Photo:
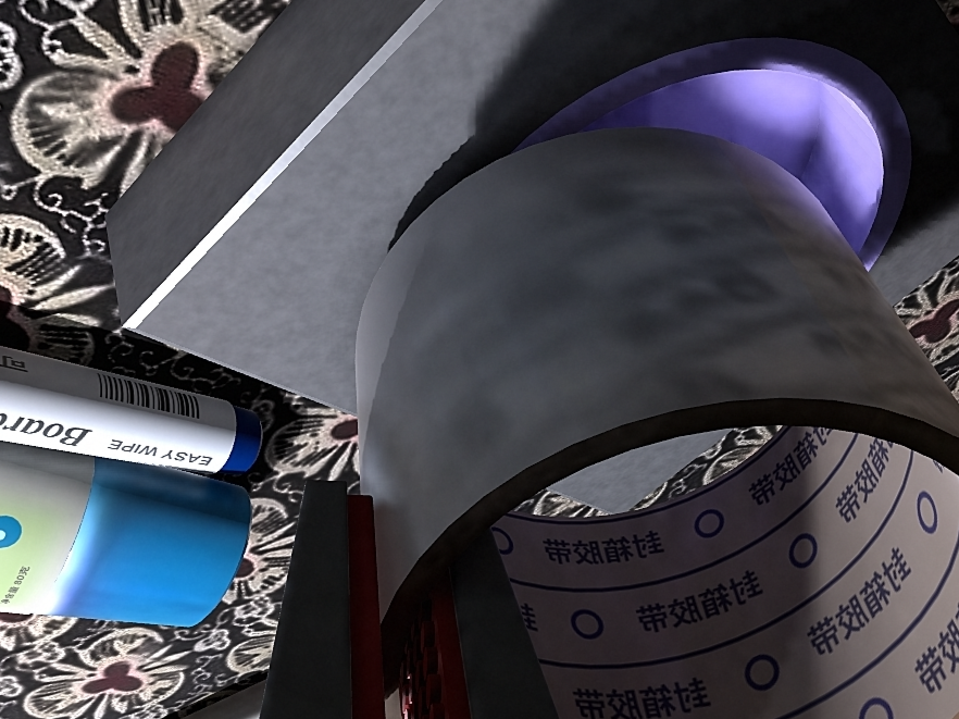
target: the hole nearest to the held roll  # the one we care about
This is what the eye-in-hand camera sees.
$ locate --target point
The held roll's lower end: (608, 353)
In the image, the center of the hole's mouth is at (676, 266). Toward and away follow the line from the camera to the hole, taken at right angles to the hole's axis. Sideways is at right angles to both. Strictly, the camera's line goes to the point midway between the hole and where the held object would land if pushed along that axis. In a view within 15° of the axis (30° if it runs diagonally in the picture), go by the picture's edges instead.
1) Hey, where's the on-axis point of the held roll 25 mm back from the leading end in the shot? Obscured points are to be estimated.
(642, 459)

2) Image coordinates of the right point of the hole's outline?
(881, 149)

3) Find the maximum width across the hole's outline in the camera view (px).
467

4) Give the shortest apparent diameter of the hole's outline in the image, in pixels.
286

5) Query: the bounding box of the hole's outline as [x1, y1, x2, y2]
[457, 69, 883, 417]

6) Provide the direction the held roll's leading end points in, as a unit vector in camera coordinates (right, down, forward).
[-0.13, -0.60, 0.79]

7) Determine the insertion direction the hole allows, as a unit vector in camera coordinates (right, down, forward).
[-0.33, -0.72, 0.61]

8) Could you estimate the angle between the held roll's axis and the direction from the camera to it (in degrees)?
39

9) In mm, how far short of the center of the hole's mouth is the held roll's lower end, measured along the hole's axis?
18.5 mm

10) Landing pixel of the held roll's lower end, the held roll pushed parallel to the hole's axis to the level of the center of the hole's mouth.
(566, 274)

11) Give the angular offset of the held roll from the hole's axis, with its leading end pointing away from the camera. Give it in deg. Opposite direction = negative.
+16

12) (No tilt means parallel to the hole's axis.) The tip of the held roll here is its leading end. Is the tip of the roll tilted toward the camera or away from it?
away

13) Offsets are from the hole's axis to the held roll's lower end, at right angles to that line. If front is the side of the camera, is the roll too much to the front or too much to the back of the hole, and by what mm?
Too much to the front, 12.9 mm.

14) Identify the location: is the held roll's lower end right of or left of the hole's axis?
Left

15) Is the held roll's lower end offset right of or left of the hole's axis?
Left
